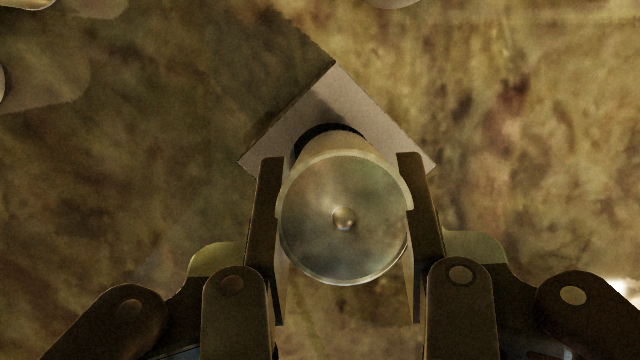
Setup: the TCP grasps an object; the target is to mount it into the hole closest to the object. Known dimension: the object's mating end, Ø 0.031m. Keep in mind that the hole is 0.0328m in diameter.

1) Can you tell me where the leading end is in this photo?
(338, 172)
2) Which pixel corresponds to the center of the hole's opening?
(331, 165)
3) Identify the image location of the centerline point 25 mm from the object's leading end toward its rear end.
(339, 182)
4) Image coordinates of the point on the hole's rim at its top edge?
(332, 122)
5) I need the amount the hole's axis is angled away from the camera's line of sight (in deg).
11.8
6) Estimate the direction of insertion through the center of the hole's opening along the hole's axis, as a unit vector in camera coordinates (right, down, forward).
[0.00, -0.23, 0.97]
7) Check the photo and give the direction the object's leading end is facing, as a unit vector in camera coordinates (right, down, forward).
[0.02, -0.14, 0.99]
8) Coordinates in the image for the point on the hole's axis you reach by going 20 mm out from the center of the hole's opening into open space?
(332, 177)
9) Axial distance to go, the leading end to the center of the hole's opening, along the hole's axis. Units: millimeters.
Hard to tell from nearly end-on: about 0 to 20 mm. A look from the side would help.
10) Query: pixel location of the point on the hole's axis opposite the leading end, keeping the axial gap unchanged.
(332, 172)
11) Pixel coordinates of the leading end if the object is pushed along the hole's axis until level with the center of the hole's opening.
(337, 166)
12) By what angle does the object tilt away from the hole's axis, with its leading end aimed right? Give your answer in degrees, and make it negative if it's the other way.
0.9
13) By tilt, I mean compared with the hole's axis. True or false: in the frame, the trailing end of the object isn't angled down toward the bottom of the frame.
True
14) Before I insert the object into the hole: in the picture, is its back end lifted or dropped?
Lifted
